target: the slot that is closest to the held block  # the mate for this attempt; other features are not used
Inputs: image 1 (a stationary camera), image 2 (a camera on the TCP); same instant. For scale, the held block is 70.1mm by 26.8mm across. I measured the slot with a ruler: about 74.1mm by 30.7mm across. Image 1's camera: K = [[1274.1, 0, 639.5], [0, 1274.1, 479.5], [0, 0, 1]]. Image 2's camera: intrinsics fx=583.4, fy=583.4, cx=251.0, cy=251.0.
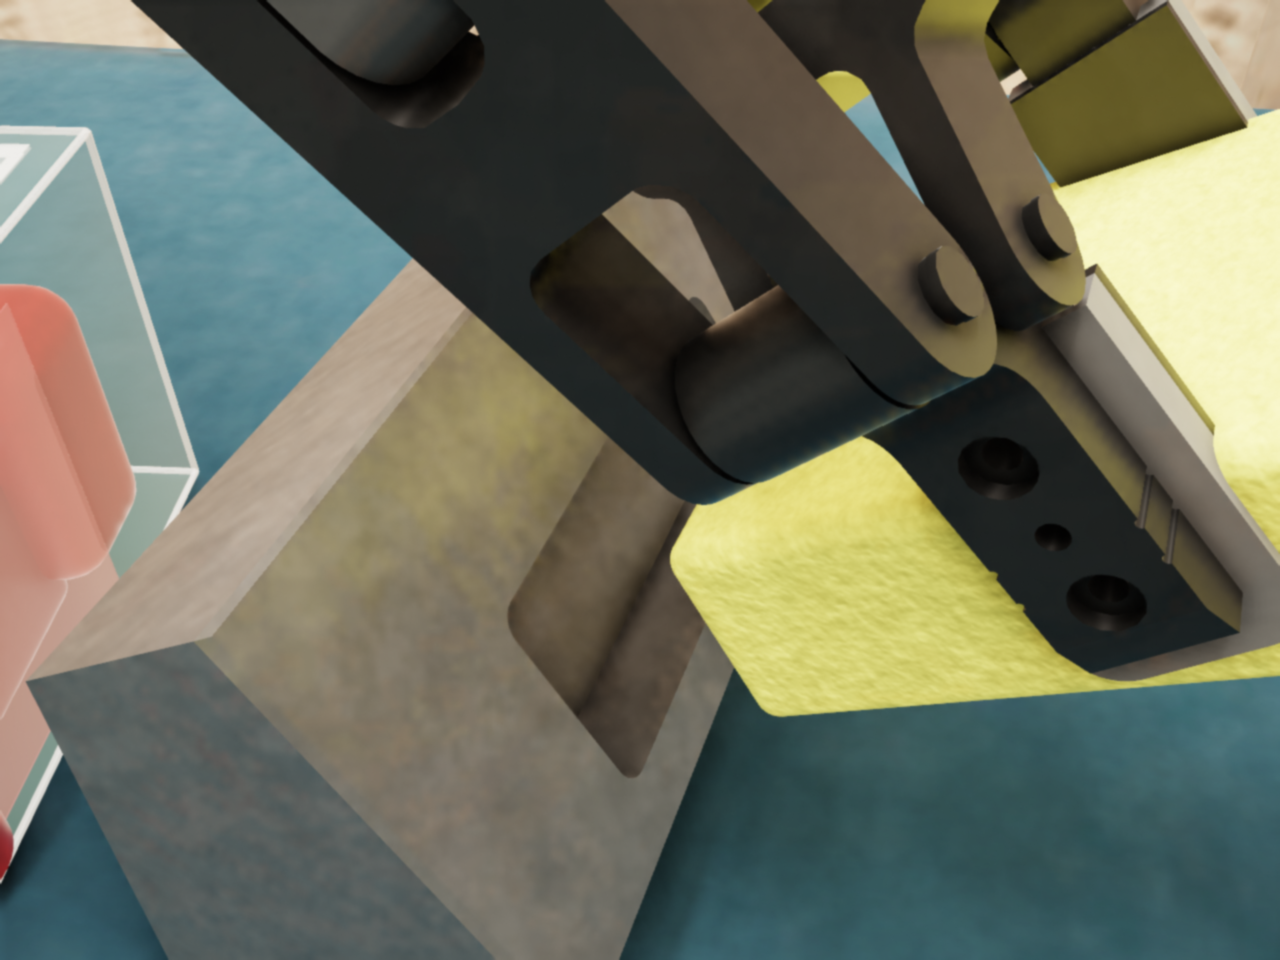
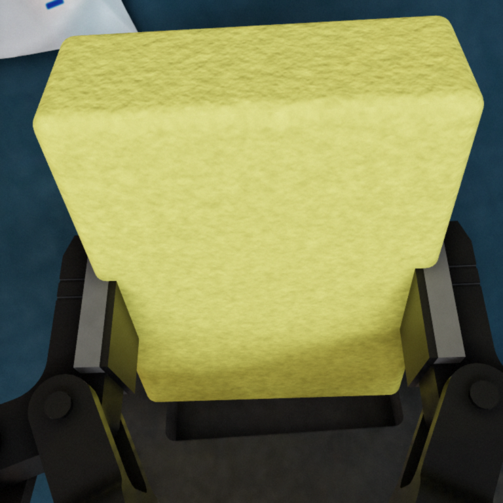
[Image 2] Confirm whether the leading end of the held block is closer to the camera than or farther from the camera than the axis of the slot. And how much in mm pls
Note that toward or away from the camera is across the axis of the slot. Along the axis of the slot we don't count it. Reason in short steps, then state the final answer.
Image 2: leading end at [271, 359], slot at [280, 387]
Image 1: leading end at [799, 462], slot at [668, 512]
Let g be the gap along the axis, d the offset away from image 2's camera, and s the offset to the right in image 2
s ≈ -1.8 mm
In image 2 it looks 8.1 mm out along the axis: 0.43 g + 0.9 d + 0.01 s = 8.1
In image 1 it looks 18.6 mm out along the axis: 0.83 g + 0.33 d - 0.46 s = 18.6
Solving: g = 22.0 mm, d = -1.5 mm
Answer: Closer, 1.5 mm
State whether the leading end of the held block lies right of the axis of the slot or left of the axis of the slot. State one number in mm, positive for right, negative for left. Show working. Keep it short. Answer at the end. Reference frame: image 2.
Leading end at [271, 359], slot at [280, 387]
Gap along the axis ≈ 22.1 mm
Pushed straight in, it lands at [275, 392]
Its miss has a component of 5.6 px left
Scale that way ≈ 3.1 px/mm
Offset = 5.6 / 3.1 = 1.8 mm
Answer: -1.8
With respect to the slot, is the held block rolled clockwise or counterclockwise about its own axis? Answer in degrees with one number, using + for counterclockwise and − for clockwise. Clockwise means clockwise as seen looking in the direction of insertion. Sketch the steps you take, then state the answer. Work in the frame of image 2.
Across its leading end, its midline runs from [153, 363] to [390, 355]
Matched to the slot, that would run from [153, 366] to [390, 352]
So it's rolled about 2° clockwise
Answer: -2
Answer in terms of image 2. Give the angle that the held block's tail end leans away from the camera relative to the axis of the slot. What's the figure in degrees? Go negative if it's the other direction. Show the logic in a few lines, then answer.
Leading end at [271, 359]
50 mm back along its center line: [264, 249]
If it were straight, that would be at [258, 253]
The difference has a component of 2.8 px farther from the camera
At about 3.44 px/mm, that's 2.8 / 3.44 = 0.8 mm
Its tail end leans asin(0.8 / 50) = 1° that way, so its leading end points closer to the camera
Answer: 1
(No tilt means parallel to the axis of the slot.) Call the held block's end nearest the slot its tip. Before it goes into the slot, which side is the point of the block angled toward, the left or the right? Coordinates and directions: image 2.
It's angled toward the left.
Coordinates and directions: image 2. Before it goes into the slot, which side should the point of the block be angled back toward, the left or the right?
It should be angled back toward the right.
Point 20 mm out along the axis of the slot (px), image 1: [787, 483]
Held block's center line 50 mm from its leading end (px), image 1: [1190, 376]
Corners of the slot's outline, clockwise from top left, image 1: [695, 289], [785, 437], [634, 789], [499, 620]
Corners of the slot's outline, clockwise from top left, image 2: [169, 353], [387, 337], [405, 425], [164, 441]
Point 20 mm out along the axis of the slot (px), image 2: [277, 357]
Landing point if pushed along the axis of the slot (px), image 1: [666, 496]
